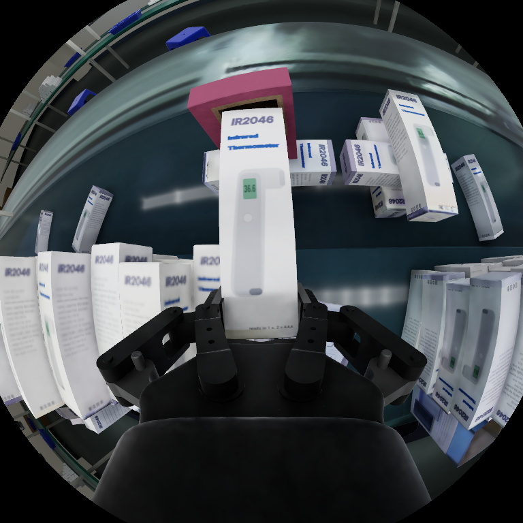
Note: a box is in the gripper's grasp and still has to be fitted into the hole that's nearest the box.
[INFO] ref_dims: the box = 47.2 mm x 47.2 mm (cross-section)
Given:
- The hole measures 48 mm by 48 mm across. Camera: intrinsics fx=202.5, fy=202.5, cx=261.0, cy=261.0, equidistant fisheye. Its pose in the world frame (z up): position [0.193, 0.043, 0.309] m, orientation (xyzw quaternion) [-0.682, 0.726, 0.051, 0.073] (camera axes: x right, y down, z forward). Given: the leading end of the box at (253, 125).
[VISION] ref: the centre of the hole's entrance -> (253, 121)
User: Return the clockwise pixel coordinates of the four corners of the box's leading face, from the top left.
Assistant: (222, 111), (281, 107), (278, 139), (231, 142)
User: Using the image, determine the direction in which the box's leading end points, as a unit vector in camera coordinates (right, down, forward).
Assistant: [-0.04, -1.00, 0.03]
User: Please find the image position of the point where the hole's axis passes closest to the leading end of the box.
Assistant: (253, 124)
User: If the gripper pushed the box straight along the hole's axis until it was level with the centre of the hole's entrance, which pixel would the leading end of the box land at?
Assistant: (253, 122)
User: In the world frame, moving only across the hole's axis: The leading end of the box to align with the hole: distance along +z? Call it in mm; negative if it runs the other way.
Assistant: 2
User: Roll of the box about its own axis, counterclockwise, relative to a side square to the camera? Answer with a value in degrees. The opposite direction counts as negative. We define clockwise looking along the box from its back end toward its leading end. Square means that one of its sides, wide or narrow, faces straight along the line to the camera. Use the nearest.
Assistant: 2
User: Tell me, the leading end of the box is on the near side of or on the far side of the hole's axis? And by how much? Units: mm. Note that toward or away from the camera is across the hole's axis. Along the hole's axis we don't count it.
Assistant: far side, 2 mm
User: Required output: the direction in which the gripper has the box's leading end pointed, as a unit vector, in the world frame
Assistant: [1.00, -0.02, 0.00]
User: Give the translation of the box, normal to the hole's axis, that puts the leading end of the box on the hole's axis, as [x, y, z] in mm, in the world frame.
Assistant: [0.0, -0.1, 1.9]
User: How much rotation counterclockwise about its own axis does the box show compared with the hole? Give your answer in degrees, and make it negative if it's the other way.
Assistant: -9
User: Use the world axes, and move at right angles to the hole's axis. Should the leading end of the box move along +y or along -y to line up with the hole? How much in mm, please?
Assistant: 0 mm
